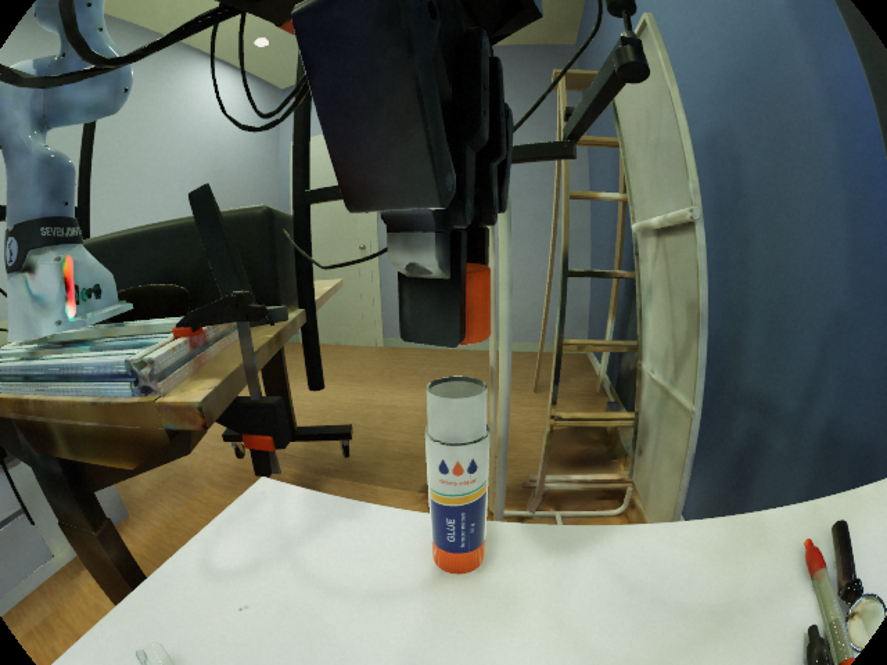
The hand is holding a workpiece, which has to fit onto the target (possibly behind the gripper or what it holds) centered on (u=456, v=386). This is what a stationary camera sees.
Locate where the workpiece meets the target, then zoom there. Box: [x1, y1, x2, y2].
[390, 300, 530, 440]
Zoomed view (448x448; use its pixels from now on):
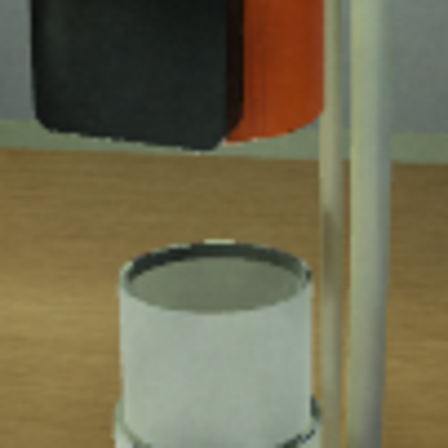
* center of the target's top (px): [215, 274]
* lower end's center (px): [209, 105]
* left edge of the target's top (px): [117, 276]
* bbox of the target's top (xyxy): [120, 241, 312, 313]
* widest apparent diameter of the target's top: 192 px
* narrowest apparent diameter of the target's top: 71 px
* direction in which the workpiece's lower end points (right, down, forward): [0.03, 0.95, 0.32]
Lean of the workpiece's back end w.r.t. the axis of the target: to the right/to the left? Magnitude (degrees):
left, 0.1°
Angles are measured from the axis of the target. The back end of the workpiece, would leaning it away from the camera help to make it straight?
Yes
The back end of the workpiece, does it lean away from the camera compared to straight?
No
